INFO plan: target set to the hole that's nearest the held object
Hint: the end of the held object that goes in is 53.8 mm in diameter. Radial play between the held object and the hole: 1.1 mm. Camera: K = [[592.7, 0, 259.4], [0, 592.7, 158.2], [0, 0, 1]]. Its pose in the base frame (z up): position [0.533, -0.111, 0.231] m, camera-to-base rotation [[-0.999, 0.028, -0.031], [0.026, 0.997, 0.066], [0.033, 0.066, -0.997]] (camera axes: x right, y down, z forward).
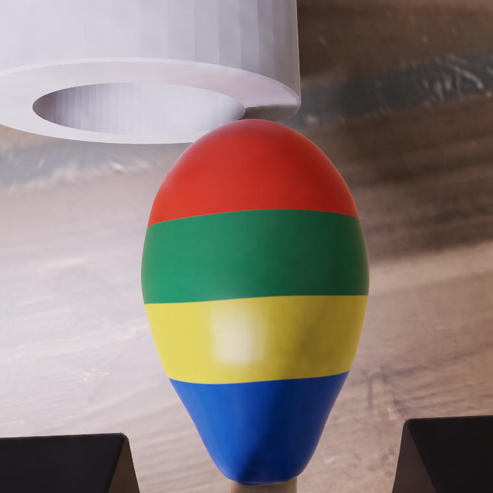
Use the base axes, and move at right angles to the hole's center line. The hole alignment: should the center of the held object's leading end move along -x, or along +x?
+x
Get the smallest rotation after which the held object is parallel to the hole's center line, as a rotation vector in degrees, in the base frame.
[-6, 0, -1]
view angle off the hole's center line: 76°
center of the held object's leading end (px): (249, 123)
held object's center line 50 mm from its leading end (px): (257, 312)
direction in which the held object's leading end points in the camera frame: [-0.05, -0.96, 0.27]
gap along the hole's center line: 3.7 mm
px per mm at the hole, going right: 3.7
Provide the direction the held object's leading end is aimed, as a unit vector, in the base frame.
[0.01, -0.94, -0.34]
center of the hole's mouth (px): (142, 113)
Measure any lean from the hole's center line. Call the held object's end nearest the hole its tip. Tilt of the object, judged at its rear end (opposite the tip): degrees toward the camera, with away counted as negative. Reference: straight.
6°
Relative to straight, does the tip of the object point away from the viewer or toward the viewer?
away
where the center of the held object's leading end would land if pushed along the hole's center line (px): (249, 110)
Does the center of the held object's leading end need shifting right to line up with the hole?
no
